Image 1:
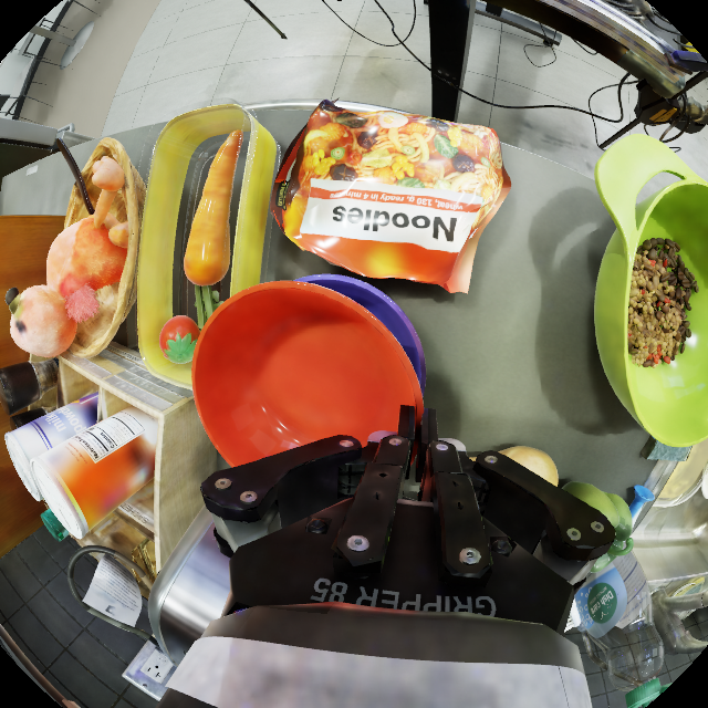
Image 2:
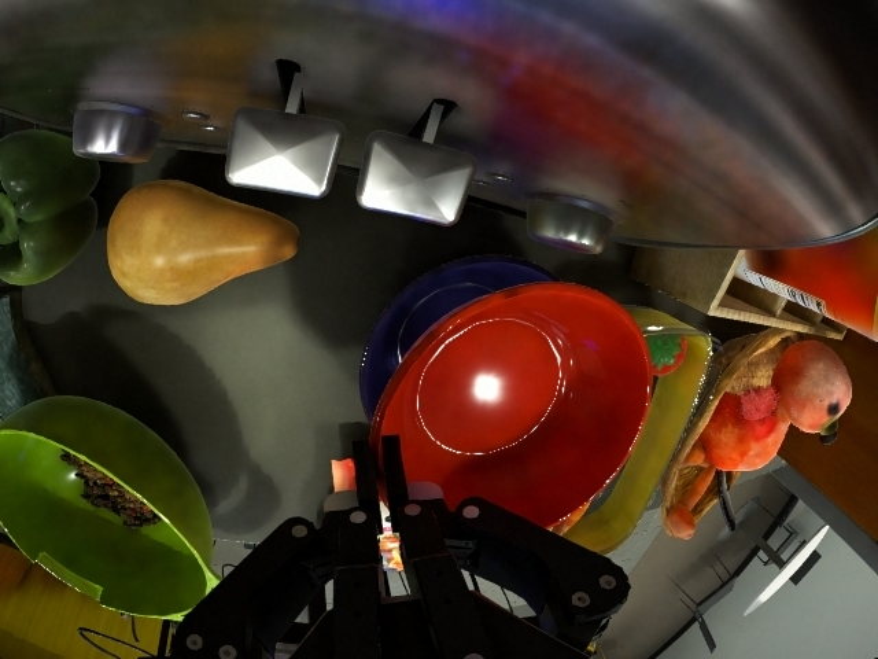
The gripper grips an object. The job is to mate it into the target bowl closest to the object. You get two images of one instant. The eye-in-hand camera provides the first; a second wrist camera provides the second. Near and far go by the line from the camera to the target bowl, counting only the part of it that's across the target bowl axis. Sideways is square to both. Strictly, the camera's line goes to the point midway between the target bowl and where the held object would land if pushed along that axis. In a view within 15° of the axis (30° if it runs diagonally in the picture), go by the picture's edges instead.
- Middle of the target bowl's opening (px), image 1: (326, 374)
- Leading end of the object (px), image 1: (319, 381)
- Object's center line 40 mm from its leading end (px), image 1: (296, 407)
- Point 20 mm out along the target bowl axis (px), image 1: (317, 383)
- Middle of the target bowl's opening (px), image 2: (484, 377)
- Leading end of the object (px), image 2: (492, 390)
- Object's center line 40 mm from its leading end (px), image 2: (523, 431)
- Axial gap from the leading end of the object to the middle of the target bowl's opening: 15.5 mm
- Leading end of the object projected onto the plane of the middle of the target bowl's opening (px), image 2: (483, 377)
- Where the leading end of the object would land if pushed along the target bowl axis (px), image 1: (326, 374)

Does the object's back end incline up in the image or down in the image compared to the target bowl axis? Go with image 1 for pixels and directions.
Down

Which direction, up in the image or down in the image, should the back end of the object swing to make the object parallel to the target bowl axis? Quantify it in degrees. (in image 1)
Up, 3 degrees

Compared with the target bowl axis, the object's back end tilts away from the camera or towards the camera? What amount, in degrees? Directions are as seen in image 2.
Towards, 2 degrees

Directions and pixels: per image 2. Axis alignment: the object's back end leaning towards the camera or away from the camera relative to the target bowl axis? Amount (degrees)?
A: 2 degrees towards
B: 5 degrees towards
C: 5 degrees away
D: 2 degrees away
A
